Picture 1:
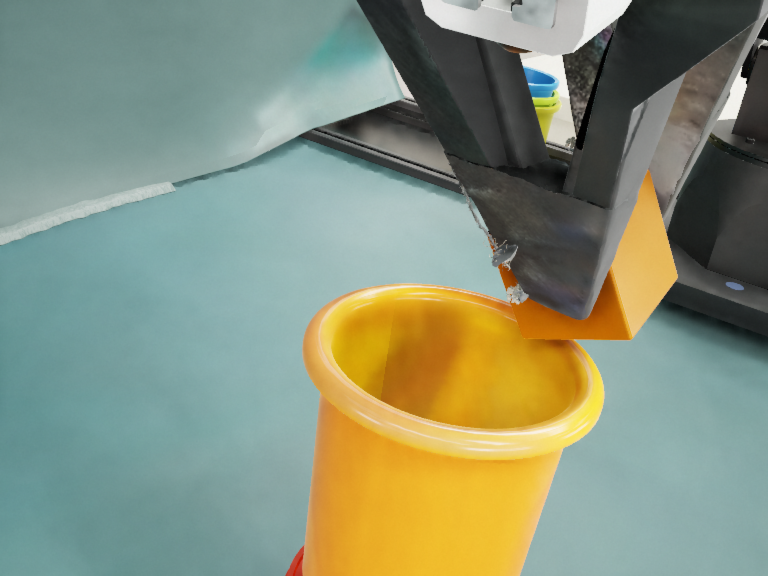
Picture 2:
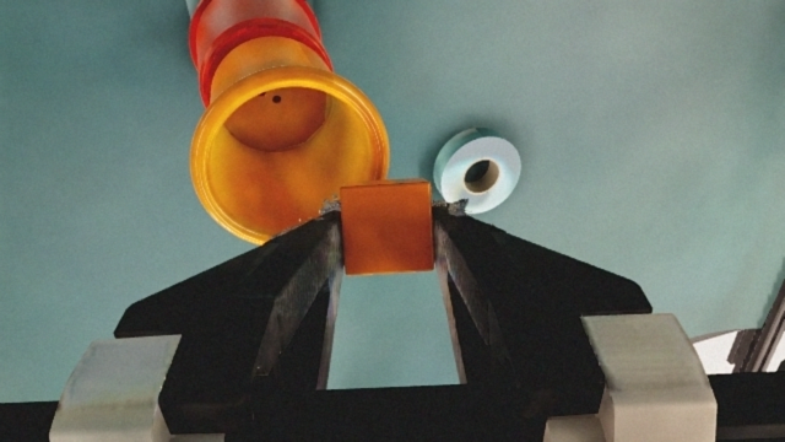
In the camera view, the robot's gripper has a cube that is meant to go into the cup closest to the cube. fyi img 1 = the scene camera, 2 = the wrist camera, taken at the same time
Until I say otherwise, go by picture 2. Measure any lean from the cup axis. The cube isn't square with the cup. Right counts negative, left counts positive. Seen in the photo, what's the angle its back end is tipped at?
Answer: 6°
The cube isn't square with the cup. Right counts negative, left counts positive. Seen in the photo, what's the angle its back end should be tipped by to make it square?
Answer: -6°
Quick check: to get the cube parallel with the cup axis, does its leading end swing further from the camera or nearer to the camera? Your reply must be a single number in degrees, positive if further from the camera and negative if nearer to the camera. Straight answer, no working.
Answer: -29
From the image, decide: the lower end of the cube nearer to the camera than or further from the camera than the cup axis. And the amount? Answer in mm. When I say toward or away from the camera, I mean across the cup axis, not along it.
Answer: further, 24 mm
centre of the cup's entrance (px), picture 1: (454, 348)
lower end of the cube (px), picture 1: (600, 309)
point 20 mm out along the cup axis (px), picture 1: (474, 257)
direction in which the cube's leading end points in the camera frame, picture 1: [0.35, 0.87, 0.34]
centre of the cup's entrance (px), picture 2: (295, 167)
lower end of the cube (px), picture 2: (387, 218)
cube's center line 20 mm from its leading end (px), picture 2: (387, 227)
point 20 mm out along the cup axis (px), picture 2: (305, 201)
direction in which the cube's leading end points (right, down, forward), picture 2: [-0.01, -0.12, 0.99]
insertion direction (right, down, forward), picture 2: [-0.27, -0.53, 0.81]
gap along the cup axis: 8 mm
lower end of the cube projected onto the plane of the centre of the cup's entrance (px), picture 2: (380, 205)
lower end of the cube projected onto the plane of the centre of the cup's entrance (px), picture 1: (590, 342)
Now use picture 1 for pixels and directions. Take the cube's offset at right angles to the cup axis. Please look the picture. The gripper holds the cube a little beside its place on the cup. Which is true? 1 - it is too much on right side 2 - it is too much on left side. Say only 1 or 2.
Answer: 1
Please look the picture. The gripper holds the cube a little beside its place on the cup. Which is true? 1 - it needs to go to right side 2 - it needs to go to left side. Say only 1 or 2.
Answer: 2
